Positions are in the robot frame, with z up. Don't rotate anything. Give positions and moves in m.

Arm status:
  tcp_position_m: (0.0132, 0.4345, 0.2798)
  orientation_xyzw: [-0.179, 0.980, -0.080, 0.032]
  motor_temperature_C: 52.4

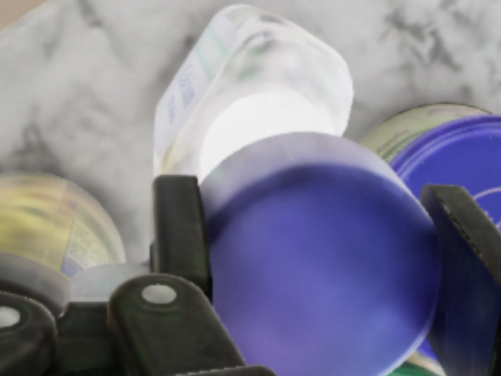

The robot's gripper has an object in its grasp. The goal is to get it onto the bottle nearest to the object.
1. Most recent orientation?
[-0.179, 0.980, -0.080, 0.032]

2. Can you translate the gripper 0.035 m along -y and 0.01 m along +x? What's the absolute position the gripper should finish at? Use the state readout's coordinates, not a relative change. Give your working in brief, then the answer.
Now at (0.0132, 0.4345, 0.2798)
Move by (0.0100, -0.0350, 0.0000)
x: 0.0132 + 0.0100 = 0.0232
y: 0.4345 - 0.0350 = 0.3995
z: 0.2798 + 0.0000 = 0.2798
So: (0.0232, 0.3995, 0.2798)
